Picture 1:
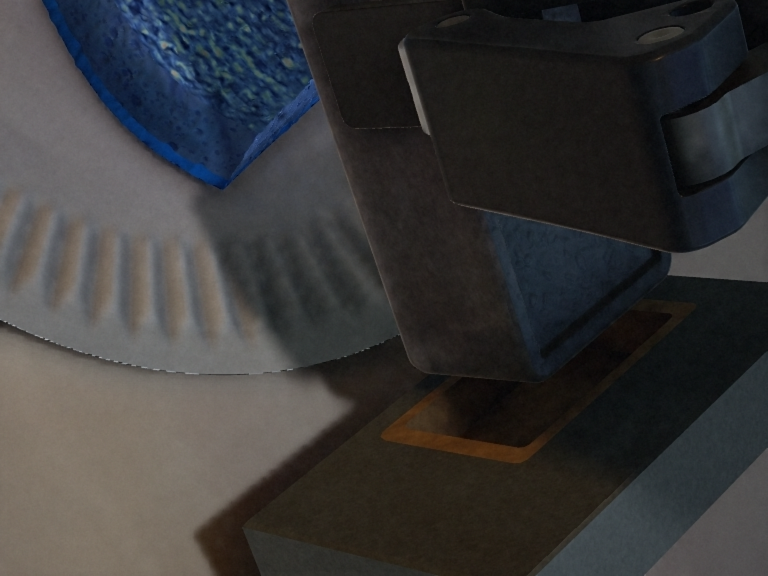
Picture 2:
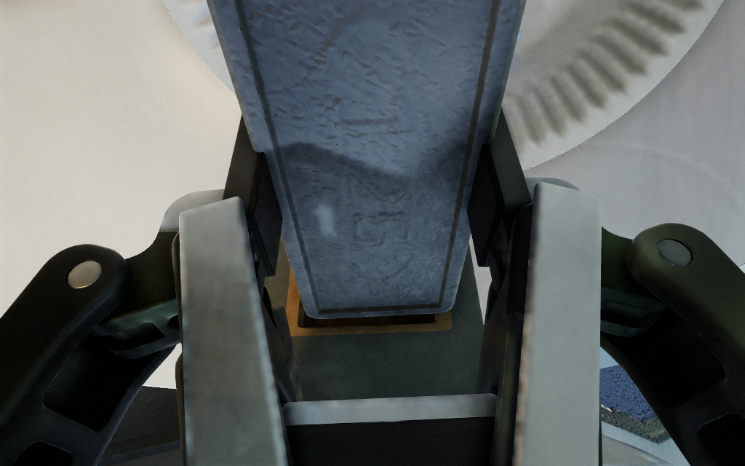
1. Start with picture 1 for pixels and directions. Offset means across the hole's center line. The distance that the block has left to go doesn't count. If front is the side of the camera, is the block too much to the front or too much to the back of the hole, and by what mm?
Too much to the back, 1.9 mm.
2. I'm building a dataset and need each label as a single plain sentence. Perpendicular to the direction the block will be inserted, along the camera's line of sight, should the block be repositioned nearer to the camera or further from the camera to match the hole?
It should be repositioned nearer to the camera.
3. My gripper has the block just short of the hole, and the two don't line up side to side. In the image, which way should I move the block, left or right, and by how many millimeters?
Left, 4.1 mm
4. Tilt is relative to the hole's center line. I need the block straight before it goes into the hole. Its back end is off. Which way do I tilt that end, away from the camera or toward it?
Toward the camera.
